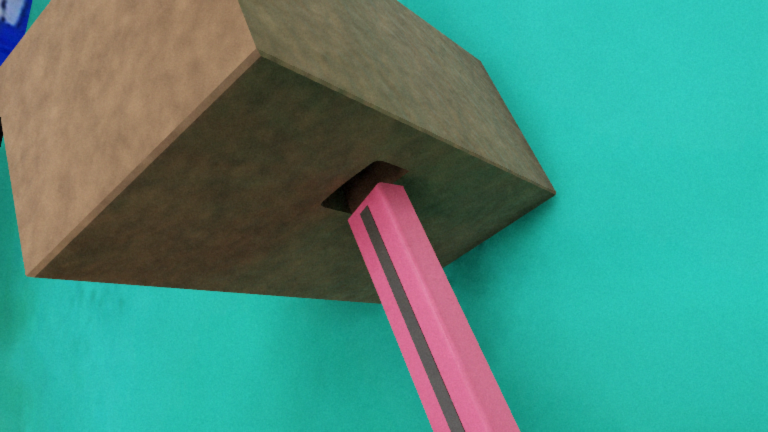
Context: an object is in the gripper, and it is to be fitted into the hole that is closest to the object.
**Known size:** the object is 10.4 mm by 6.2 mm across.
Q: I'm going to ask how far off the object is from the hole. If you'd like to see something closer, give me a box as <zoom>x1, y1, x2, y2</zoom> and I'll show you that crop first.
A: <zoom>210, 80, 460, 330</zoom>
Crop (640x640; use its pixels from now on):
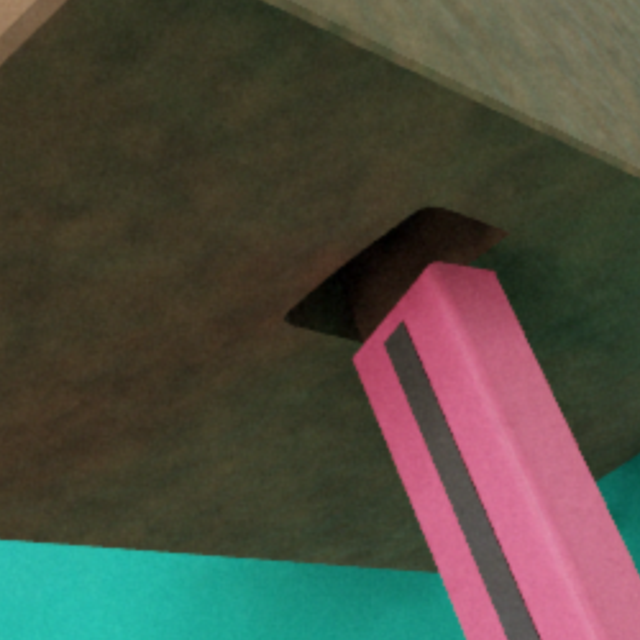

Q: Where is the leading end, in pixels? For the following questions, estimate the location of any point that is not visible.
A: (419, 314)

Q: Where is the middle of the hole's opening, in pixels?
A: (392, 276)

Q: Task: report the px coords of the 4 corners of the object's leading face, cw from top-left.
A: (426, 259), (493, 271), (413, 365), (346, 357)

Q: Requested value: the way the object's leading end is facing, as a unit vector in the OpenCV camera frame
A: [-0.34, -0.77, 0.54]

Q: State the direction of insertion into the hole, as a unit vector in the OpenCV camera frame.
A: [-0.36, -0.83, 0.42]

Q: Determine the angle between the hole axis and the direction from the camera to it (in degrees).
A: 62

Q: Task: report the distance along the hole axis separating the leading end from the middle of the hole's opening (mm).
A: 2.7

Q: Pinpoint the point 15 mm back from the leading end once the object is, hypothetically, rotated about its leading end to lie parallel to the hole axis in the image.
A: (501, 503)

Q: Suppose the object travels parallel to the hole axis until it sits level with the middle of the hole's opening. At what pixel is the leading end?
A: (405, 282)

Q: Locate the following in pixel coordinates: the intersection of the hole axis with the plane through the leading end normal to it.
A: (407, 309)

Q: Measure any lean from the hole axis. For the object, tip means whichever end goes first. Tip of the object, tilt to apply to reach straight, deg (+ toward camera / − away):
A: 8°

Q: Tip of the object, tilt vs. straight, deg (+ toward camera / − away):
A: -8°

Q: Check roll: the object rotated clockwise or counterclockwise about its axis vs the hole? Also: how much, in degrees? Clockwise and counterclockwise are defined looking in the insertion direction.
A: 14° counterclockwise

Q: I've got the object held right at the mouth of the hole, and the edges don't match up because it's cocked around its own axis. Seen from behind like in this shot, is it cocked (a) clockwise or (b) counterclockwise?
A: b

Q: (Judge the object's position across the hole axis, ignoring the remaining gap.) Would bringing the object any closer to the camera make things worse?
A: No

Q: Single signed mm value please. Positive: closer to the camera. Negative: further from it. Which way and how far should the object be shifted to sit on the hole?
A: 1.6
